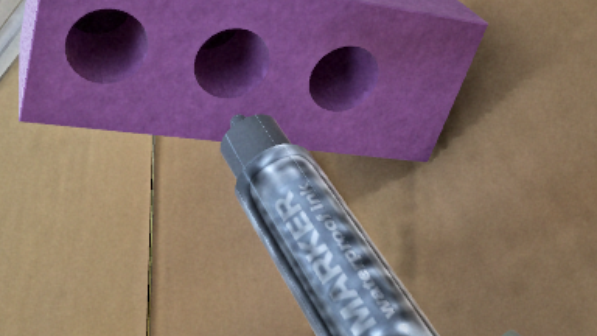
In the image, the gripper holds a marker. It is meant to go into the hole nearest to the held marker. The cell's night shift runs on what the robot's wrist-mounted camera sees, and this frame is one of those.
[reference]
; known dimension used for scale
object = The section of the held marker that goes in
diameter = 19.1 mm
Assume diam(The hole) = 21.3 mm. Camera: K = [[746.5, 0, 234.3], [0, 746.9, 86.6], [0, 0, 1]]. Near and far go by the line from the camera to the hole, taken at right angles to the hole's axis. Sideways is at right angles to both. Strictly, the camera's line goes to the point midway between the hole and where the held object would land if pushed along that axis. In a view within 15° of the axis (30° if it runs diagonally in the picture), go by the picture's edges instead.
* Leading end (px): [235, 117]
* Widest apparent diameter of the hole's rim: 78 px
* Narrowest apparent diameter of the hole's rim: 67 px
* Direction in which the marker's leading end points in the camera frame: [-0.43, -0.64, 0.64]
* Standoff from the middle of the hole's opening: 28 mm
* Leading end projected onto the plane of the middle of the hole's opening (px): [210, 63]

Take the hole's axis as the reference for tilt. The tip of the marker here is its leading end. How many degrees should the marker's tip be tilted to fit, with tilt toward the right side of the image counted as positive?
6°

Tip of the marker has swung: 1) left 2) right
1

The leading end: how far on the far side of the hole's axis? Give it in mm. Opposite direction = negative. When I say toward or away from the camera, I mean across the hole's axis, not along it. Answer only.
-3

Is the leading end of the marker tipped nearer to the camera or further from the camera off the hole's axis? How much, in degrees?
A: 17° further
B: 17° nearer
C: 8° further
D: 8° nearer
B

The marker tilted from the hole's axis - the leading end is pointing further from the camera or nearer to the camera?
Nearer
